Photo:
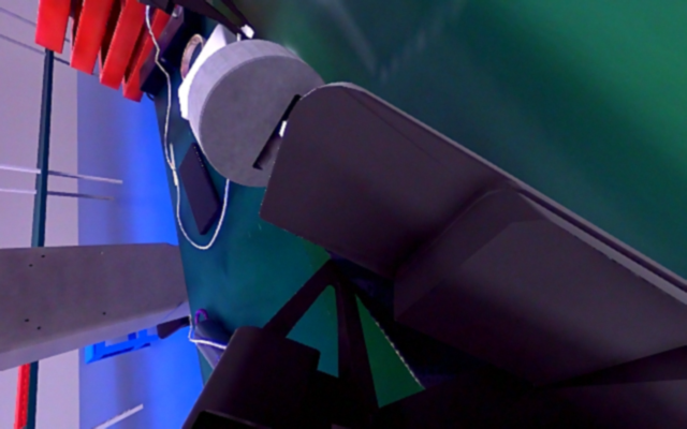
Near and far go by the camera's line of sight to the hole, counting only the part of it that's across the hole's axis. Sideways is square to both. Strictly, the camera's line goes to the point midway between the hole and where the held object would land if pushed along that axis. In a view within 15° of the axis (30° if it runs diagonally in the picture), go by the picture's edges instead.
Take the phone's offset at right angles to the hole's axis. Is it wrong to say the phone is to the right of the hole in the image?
No
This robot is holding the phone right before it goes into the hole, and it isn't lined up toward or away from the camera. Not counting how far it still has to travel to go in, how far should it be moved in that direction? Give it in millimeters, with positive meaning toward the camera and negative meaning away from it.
-10.0 mm
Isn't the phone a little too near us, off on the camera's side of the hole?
Yes
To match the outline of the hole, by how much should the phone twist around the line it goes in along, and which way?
Clockwise, 15°.
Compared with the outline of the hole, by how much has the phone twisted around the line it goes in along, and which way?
Anticlockwise, 15°.
